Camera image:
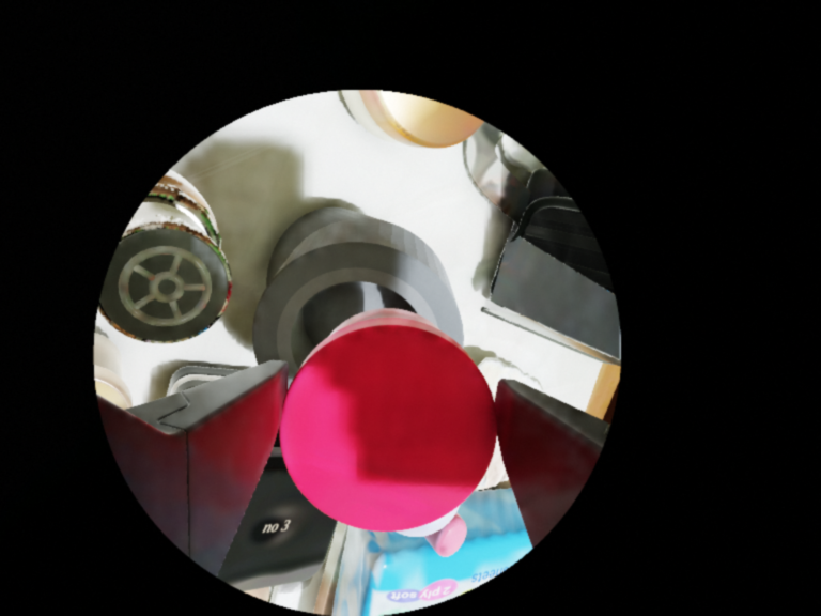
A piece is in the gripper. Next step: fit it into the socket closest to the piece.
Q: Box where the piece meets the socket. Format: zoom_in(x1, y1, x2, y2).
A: zoom_in(230, 210, 590, 570)
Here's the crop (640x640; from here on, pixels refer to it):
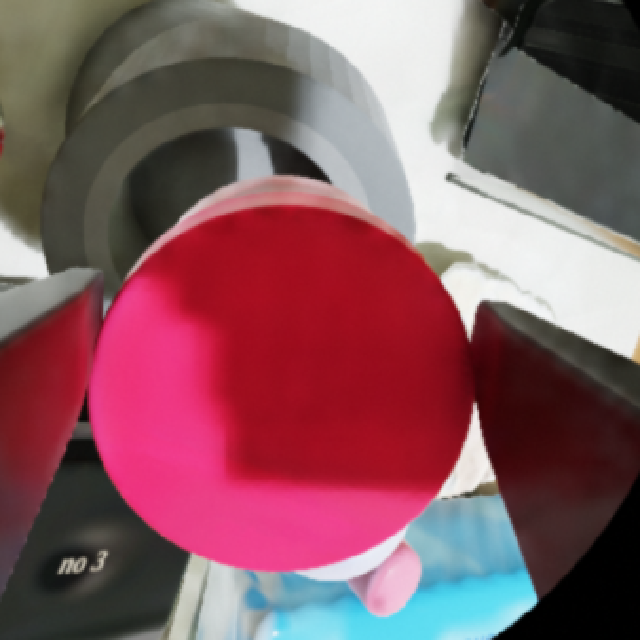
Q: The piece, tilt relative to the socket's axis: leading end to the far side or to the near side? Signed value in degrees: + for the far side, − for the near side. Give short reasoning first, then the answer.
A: Leading end at (279,300)
30 mm back along its center line: (282,360)
If it were straight, that would be at (276,398)
The difference has a component of 36.0 px to the near side
At about 5.32 px/mm, that's 36.0 / 5.32 = 6.8 mm
Its back end leans asin(6.8 / 30) = 13° that way, so its leading end points to the far side
Final answer: 13
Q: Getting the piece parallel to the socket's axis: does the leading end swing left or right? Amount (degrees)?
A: 0°
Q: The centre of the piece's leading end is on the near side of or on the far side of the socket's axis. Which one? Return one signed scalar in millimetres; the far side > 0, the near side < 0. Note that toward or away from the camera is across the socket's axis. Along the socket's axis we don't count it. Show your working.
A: Leading end at (279,300), socket at (229,241)
Gap along the axis ≈ 27.1 mm
Pushed straight in, it lands at (281,236)
Its miss has a component of 9.2 px to the near side
Scale that way ≈ 4.05 px/mm
Offset = 9.2 / 4.05 = 2.3 mm
Final answer: -2.3
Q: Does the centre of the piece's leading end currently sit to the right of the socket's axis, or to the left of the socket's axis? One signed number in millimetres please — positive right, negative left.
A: 11.4
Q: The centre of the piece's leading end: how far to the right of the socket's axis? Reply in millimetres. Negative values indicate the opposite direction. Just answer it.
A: 11.4
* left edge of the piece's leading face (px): (150,289)
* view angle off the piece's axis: 18°
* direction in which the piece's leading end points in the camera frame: [-0.06, -0.16, 0.98]
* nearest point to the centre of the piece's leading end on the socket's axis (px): (219,305)
